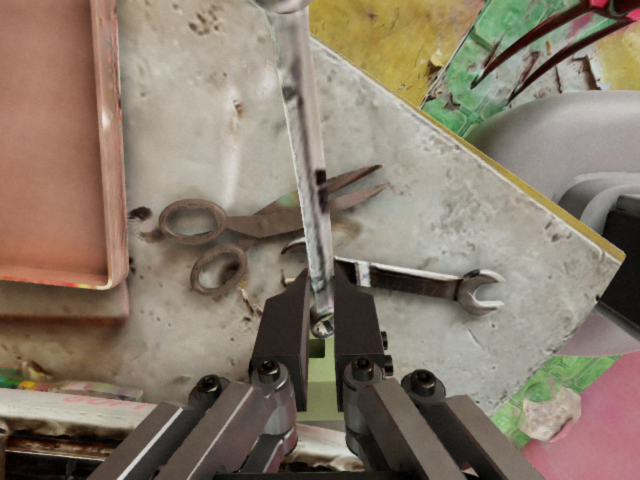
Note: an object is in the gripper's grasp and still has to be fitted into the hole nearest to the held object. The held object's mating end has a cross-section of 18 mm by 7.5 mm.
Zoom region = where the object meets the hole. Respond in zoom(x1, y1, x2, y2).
zoom(250, 240, 460, 450)
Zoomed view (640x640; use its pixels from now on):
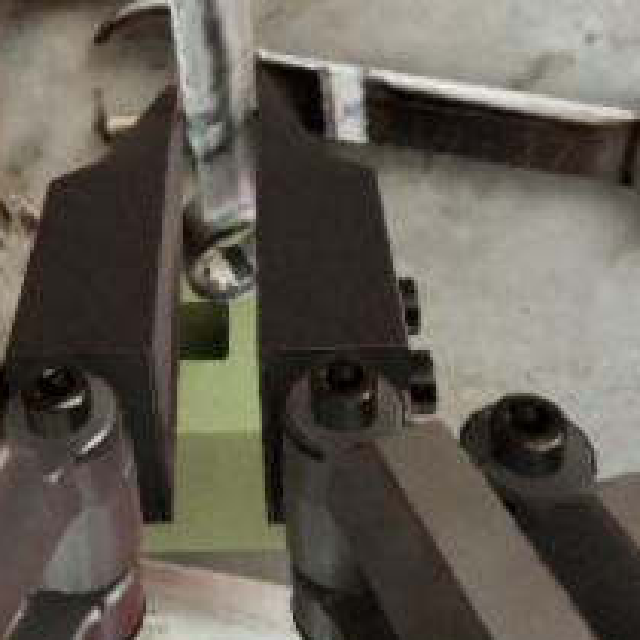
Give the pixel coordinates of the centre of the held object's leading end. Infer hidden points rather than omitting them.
(239, 278)
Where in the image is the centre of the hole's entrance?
(163, 331)
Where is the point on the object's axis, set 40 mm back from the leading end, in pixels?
(212, 82)
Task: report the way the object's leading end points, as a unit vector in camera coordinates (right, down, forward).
[0.10, 0.78, 0.61]
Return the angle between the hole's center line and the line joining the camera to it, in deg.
34°
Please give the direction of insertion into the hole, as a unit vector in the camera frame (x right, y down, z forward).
[0.07, 0.77, 0.63]
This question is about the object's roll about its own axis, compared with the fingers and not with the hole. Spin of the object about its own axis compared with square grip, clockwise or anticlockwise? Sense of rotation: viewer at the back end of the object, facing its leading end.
Anticlockwise
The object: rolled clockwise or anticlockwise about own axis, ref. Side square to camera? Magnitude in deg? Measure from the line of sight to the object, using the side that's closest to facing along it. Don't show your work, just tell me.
Anticlockwise, 18°
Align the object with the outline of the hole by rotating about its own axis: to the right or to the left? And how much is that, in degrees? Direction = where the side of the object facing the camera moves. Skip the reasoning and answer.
Left, 25°
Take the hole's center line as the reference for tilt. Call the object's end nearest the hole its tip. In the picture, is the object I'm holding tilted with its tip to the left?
No
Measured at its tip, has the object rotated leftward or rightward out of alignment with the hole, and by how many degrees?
Rightward, 2°
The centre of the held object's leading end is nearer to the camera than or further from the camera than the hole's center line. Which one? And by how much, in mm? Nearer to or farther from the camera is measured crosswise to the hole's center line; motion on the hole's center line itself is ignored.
Nearer, 6.2 mm
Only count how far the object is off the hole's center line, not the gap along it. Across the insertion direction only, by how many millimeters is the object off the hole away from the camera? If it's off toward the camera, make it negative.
-6.2 mm
